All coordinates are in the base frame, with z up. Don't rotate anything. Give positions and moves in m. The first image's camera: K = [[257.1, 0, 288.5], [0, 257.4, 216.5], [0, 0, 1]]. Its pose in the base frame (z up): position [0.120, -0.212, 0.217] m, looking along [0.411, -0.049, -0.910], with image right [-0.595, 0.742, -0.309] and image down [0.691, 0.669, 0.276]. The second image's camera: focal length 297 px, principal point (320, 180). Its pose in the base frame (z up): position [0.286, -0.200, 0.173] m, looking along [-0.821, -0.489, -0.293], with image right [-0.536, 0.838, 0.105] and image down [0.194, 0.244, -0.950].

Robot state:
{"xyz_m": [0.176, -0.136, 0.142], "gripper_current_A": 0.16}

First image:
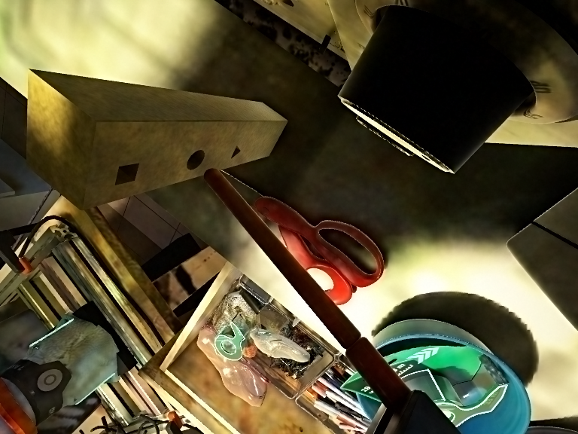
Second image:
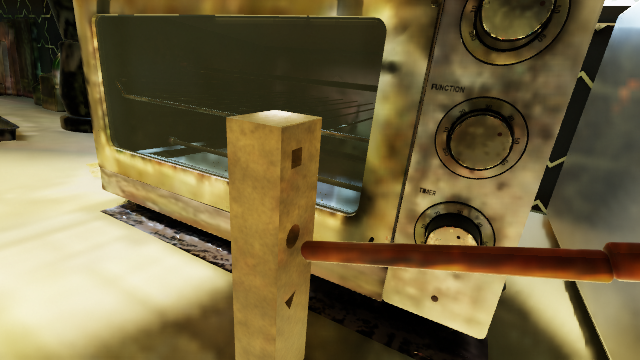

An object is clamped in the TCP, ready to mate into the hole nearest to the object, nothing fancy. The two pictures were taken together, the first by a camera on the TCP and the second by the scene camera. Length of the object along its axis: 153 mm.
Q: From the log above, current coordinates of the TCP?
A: [0.176, -0.136, 0.142]
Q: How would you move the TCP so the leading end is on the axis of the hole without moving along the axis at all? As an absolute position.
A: [0.173, -0.136, 0.145]
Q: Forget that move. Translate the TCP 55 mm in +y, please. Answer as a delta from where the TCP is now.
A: [0.000, 0.055, 0.000]
